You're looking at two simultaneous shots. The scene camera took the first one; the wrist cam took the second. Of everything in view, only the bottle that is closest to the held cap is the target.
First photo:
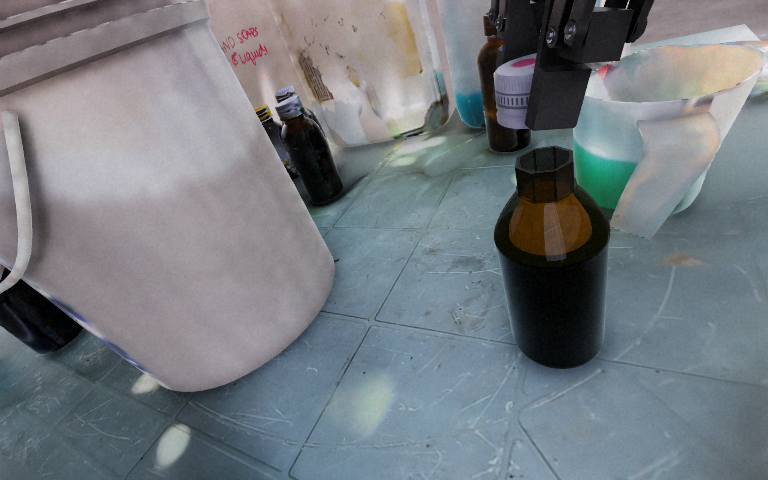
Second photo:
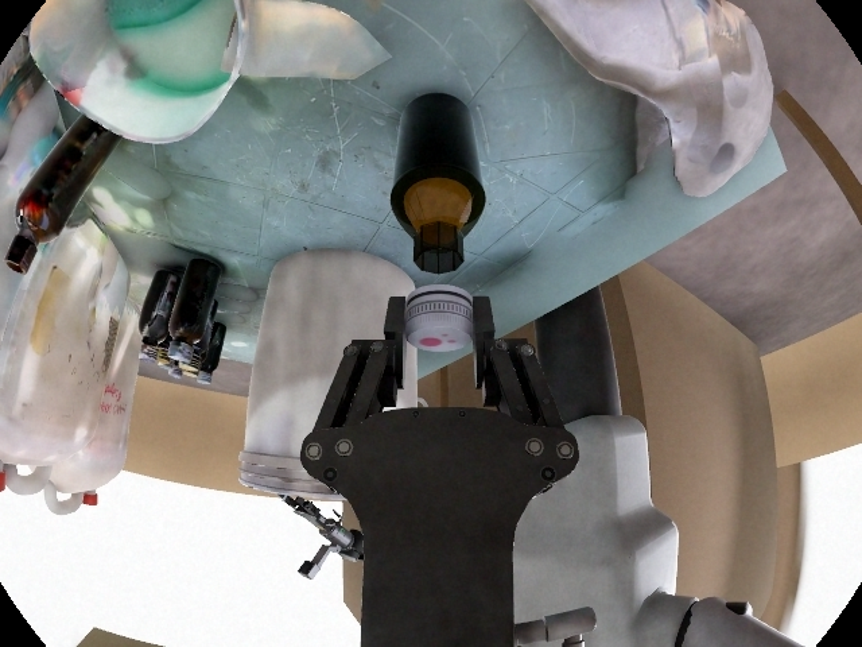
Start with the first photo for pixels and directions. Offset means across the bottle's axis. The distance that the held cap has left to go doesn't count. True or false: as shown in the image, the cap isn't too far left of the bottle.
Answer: False

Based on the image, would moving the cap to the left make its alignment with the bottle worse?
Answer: Yes

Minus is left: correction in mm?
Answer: 1.5 mm

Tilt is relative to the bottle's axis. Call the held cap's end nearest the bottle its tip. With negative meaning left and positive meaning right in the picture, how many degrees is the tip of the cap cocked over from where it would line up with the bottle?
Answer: -2°

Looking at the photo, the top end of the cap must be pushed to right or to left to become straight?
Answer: left

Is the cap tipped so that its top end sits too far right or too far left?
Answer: right
